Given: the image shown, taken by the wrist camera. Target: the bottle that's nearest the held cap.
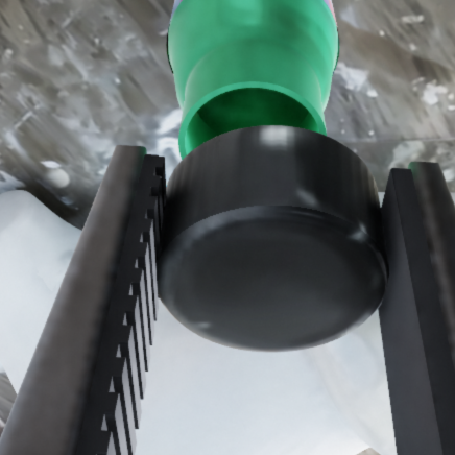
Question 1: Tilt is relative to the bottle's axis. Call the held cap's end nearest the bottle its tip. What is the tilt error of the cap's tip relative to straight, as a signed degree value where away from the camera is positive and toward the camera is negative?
-5.4°
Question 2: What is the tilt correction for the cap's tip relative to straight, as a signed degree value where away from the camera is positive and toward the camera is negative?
+5.4°
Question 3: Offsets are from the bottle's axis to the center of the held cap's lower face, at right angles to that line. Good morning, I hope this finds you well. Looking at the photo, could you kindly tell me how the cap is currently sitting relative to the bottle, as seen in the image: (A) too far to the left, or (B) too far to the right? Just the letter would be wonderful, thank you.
B
